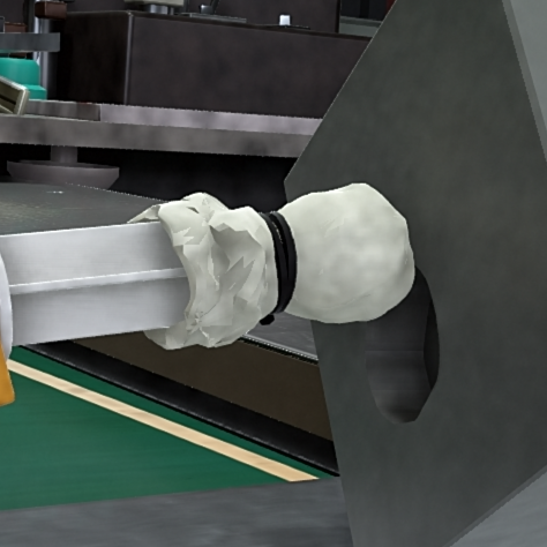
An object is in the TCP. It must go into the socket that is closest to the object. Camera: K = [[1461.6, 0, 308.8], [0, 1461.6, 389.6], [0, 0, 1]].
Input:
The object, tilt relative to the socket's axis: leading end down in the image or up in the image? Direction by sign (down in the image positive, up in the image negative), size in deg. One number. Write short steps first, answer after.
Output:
Leading end at (400, 251)
50 mm back along its center line: (54, 288)
If it were straight, that would be at (48, 239)
The difference has a component of 48.5 px down in the image
At about 7.92 px/mm, that's 48.5 / 7.92 = 6.1 mm
Its tail end leans asin(6.1 / 50) = 7° that way, so its leading end points up in the image
Answer: -7
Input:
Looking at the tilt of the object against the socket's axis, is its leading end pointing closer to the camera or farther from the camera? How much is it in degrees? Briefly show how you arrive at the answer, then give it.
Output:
If it were straight, the object would be seen about 64° from end-on
It's seen about 61° from end-on
Its tail end leans 64 - 61 = 3° closer to the camera, so its leading end points farther from the camera
Answer: farther, 3°
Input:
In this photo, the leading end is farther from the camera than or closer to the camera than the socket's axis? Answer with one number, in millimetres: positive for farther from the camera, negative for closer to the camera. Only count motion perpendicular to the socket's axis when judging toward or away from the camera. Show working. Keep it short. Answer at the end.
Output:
Leading end at (400, 251), socket at (400, 343)
Gap along the axis ≈ 5.4 mm
Pushed straight in, it lands at (434, 252)
Its miss has a component of 32.3 px closer to the camera
Scale that way ≈ 3.14 px/mm
Offset = 32.3 / 3.14 = 10.3 mm
Answer: -10.3
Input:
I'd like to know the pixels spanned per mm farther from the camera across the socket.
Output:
3.0
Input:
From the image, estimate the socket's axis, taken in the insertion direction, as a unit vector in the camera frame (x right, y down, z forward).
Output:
[0.92, -0.01, 0.39]
